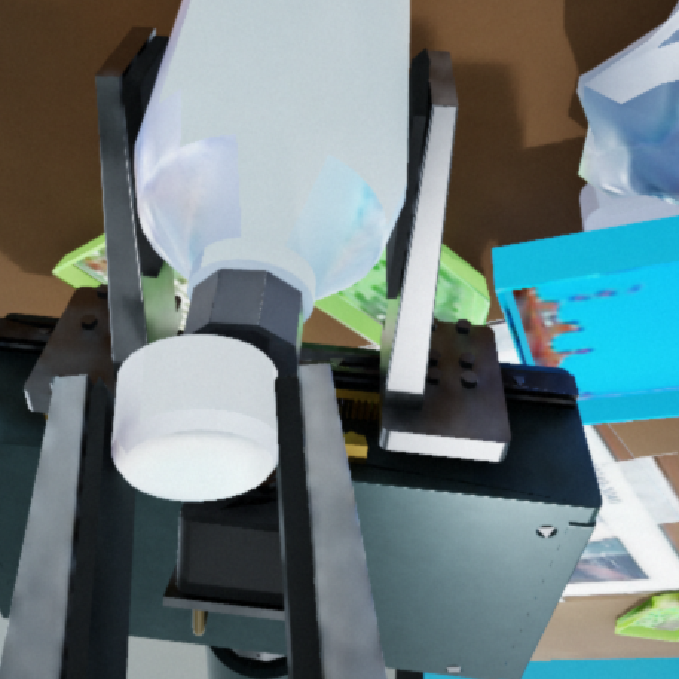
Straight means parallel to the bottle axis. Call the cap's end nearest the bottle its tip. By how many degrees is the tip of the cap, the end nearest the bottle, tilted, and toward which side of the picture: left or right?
10° to the left

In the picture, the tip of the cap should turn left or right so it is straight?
right

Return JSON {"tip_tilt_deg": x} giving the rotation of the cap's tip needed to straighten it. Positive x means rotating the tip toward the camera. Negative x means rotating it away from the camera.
{"tip_tilt_deg": 5}

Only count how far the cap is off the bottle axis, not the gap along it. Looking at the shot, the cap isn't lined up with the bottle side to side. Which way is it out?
Left

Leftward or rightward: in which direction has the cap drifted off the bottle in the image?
Leftward
